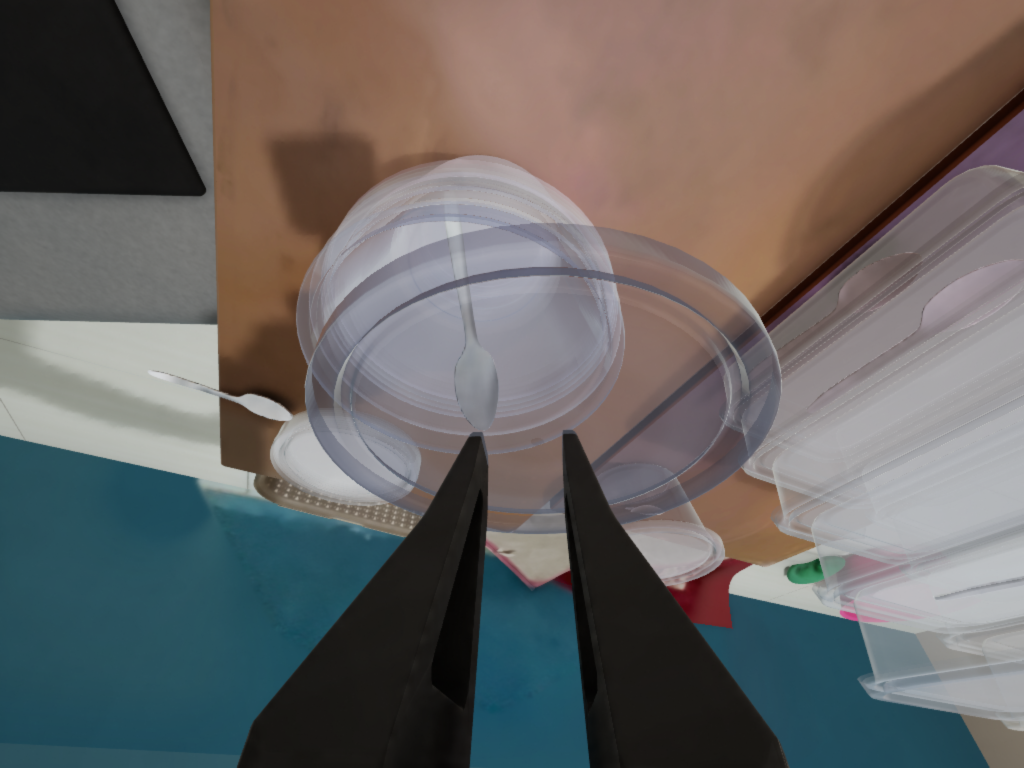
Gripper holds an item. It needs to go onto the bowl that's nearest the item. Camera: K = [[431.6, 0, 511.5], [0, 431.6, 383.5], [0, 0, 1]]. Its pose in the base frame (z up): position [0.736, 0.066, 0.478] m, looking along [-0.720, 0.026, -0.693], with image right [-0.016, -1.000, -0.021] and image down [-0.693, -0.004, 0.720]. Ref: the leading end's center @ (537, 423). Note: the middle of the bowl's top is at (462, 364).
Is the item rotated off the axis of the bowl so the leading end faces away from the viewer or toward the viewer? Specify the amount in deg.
3° toward

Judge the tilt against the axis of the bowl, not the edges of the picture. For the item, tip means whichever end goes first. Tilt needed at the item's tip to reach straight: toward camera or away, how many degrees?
Away, 3°

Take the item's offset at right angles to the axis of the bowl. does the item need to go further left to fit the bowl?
yes

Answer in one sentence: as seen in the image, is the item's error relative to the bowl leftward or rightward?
Its error is rightward.

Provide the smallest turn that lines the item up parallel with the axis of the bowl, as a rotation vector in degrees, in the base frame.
[0, 3, 0]

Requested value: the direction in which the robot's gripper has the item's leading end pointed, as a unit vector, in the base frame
[0.05, 0.00, -1.00]

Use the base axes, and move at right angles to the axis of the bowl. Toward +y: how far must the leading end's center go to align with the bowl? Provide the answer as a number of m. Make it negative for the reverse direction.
0.0260

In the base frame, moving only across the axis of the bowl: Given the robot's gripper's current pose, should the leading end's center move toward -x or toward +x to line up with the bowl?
-x

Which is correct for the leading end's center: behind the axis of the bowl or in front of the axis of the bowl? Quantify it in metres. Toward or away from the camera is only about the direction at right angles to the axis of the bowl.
0.0161 m in front

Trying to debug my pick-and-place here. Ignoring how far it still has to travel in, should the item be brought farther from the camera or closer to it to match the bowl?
Farther

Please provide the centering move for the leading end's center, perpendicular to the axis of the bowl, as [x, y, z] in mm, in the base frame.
[-13.8, 26.0, 0.0]

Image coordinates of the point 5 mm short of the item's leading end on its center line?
(537, 438)

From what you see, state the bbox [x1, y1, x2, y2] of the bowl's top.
[294, 208, 623, 454]

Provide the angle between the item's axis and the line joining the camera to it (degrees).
54

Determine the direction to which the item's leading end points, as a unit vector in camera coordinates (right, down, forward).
[0.02, -0.75, 0.66]

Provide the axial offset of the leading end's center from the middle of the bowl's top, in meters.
0.0384

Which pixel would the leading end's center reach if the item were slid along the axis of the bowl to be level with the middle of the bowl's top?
(534, 335)
